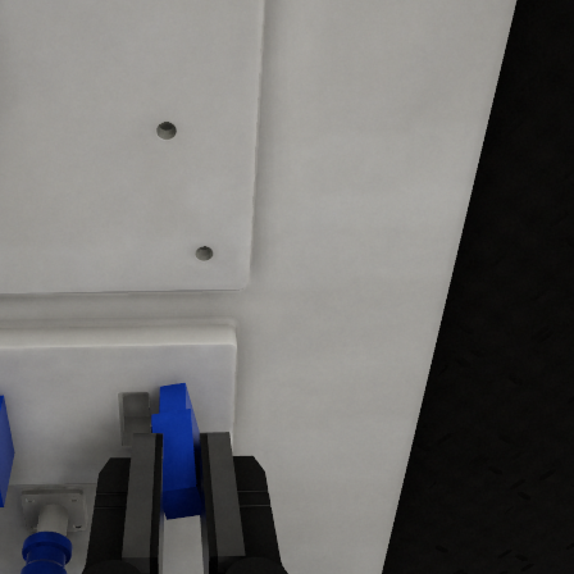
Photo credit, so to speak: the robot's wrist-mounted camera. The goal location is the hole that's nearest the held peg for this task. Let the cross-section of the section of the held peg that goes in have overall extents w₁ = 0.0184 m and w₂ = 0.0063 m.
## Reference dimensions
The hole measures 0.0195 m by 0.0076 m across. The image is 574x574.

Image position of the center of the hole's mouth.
(135, 420)

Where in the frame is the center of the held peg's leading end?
(180, 410)

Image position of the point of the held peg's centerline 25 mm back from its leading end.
(181, 496)

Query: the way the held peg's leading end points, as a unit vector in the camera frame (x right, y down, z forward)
[-0.02, -0.55, 0.83]

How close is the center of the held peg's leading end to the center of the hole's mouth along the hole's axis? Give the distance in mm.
2 mm

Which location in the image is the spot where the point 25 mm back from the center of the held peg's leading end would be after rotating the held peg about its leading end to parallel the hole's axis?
(182, 497)

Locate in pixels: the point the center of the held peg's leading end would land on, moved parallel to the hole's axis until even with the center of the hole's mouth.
(180, 405)

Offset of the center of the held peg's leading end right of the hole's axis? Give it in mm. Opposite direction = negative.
11

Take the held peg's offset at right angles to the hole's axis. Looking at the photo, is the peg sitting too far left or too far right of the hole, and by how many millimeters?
Too far right, 11 mm

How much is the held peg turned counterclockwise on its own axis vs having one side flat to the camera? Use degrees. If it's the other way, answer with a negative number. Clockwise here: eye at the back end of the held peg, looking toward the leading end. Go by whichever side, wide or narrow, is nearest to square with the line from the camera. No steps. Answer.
11

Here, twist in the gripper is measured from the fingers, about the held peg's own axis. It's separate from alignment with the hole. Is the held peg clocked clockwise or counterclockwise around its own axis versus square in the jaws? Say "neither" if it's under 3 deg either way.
counterclockwise

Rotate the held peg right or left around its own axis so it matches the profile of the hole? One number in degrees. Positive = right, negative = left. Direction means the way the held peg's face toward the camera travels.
11

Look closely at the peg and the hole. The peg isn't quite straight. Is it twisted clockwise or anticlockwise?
anticlockwise

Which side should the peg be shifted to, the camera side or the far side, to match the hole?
The far side, 5 mm.

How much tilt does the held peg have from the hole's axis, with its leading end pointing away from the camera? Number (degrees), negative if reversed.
0
